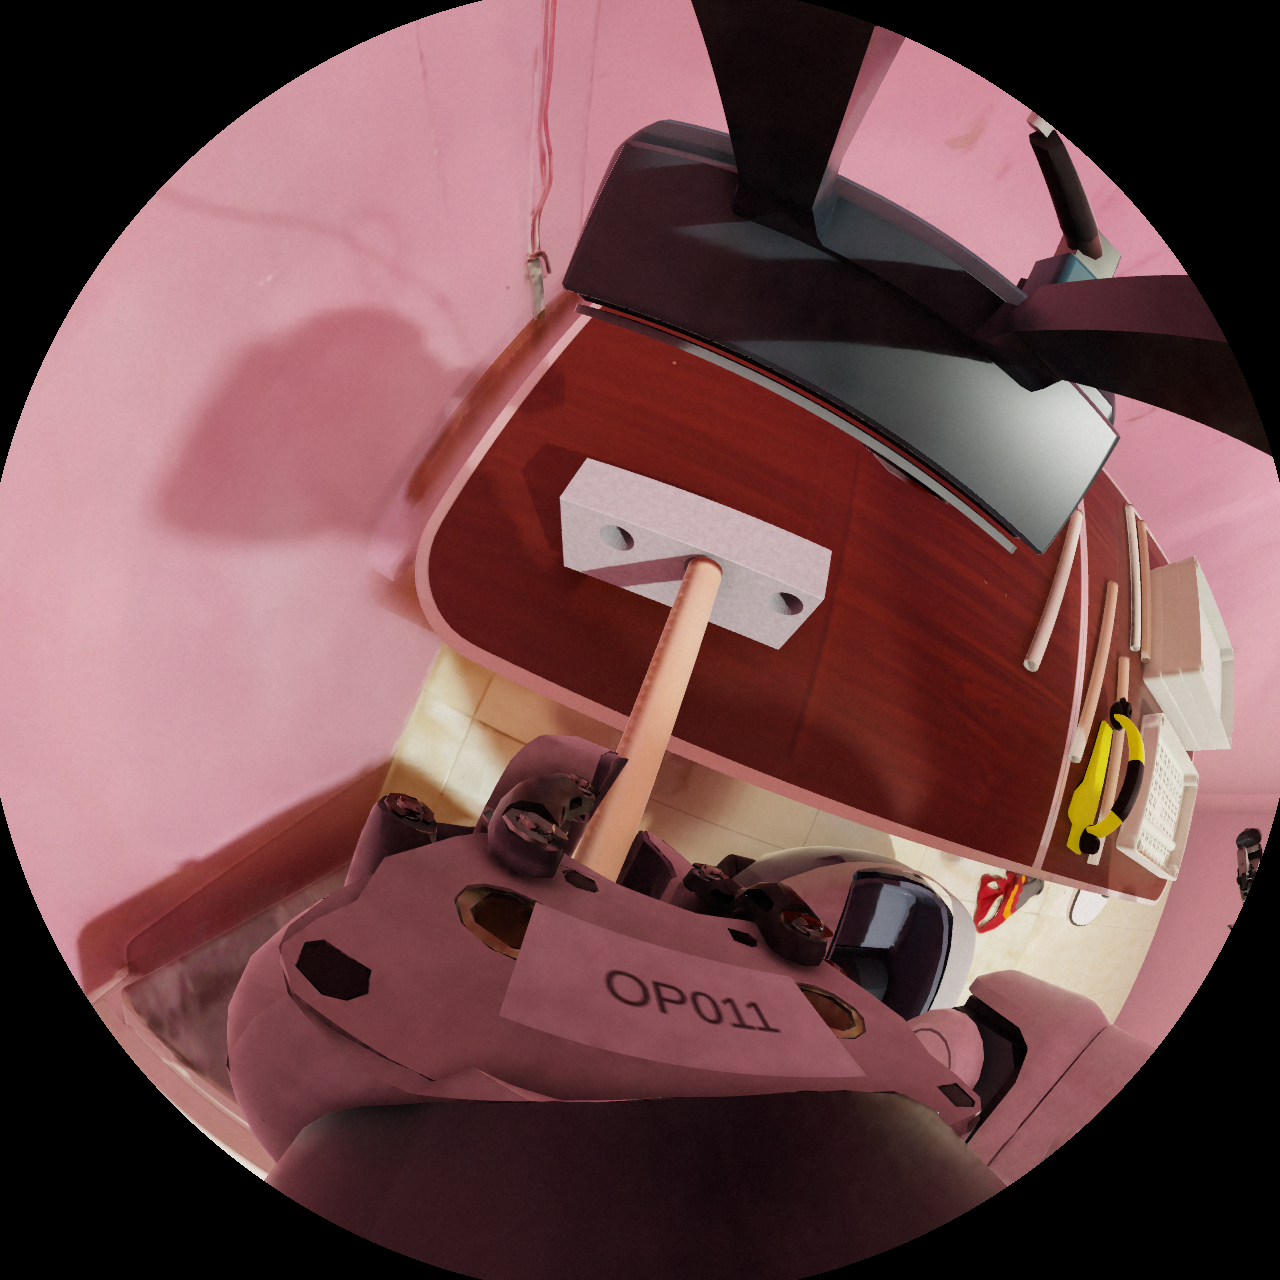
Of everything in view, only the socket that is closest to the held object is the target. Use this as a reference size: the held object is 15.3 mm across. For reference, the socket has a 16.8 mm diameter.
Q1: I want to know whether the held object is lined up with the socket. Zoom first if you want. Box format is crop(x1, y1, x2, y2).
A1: crop(640, 500, 790, 650)
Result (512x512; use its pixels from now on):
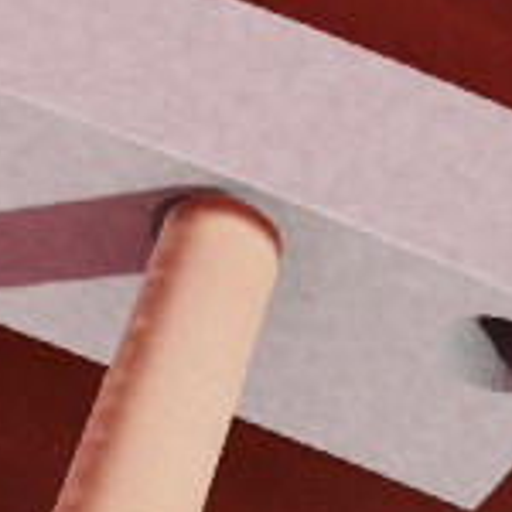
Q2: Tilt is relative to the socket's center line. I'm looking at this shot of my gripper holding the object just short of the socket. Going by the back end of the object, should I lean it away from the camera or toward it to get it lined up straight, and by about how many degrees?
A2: Away from the camera, 6°
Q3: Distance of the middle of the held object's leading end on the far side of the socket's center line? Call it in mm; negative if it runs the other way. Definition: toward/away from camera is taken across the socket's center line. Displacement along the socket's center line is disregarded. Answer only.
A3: -5
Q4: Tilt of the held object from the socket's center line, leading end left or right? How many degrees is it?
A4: 1° left
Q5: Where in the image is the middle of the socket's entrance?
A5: (210, 239)
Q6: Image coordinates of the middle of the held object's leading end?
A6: (223, 238)
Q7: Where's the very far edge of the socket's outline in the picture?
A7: (197, 274)
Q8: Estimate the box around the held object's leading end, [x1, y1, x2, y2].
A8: [164, 194, 281, 280]
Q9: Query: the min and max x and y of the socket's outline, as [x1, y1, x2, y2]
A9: [148, 195, 272, 280]
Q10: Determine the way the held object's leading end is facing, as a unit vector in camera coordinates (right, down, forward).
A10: [0.33, -0.79, 0.52]
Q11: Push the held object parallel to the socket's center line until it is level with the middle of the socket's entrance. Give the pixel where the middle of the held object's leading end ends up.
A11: (229, 221)
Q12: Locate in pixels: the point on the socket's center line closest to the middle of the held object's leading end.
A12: (203, 256)
